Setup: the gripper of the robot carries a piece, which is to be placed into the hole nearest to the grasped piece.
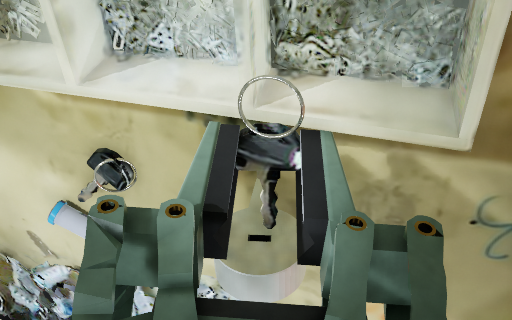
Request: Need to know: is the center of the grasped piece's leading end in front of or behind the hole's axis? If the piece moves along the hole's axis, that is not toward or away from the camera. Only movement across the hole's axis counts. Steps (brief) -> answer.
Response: Leading end at (269, 227), hole at (259, 238)
Gap along the axis ≈ 4.3 mm
Pushed straight in, it lands at (269, 234)
Its miss has a component of 3.9 px away from the viewer
Scale that way ≈ 1.6 px/mm
Offset = 3.9 / 1.6 = 2.4 mm
Answer: Behind
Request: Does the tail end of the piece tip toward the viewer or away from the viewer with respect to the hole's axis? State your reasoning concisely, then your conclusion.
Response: If it were straight, the piece would be seen about 45° from end-on
It's seen about 43° from end-on
Its tail end leans 45 - 43 = 2° toward the viewer, so its leading end points away from the viewer
Answer: Toward
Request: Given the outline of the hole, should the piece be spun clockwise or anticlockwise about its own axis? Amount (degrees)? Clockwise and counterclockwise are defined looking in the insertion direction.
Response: Clockwise, 1°
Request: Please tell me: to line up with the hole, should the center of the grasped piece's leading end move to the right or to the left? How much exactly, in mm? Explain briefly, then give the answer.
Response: Leading end at (269, 227), hole at (259, 238)
Gap along the axis ≈ 4.3 mm
Pushed straight in, it lands at (269, 234)
Its miss has a component of 10.2 px to the right
Scale that way ≈ 2.21 px/mm
Offset = 10.2 / 2.21 = 4.6 mm
Answer: Left, 4.6 mm
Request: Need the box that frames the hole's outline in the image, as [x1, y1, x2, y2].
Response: [249, 235, 269, 241]
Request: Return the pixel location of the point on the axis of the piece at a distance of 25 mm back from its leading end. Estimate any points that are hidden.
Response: (268, 185)
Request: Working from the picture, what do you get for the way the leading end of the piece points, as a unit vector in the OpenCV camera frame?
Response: [0.03, 0.78, 0.62]
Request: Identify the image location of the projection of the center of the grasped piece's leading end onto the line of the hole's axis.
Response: (259, 231)
